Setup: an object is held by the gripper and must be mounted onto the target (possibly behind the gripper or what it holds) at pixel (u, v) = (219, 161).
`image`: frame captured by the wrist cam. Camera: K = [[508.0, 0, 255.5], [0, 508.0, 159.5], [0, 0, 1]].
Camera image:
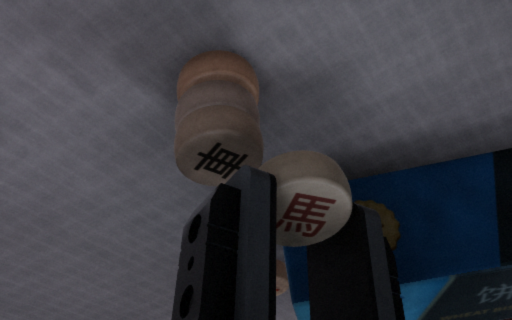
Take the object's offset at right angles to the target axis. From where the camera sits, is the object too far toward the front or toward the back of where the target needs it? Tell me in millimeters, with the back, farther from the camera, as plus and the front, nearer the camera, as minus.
-4.5 mm

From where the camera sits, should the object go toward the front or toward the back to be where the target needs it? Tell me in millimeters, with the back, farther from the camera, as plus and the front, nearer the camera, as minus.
+4.5 mm

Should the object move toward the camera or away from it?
away

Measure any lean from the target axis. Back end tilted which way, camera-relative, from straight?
Toward the camera.

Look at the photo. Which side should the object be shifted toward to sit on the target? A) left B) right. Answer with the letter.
A

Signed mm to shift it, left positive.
19.2 mm

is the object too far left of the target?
no
